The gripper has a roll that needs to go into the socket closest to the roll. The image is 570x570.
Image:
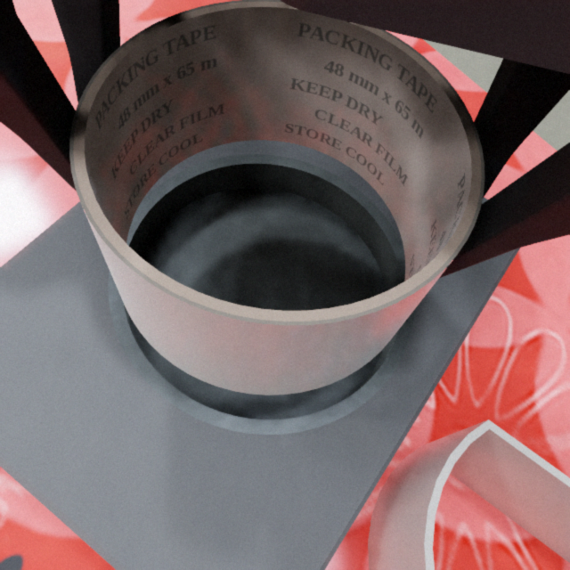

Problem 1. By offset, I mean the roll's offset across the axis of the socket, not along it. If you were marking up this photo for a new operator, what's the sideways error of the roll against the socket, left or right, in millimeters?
Left, 1.7 mm
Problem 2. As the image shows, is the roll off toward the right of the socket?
No
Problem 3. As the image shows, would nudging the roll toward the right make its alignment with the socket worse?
No
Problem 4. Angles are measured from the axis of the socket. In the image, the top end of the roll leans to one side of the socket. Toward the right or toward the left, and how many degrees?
Toward the left, 3°
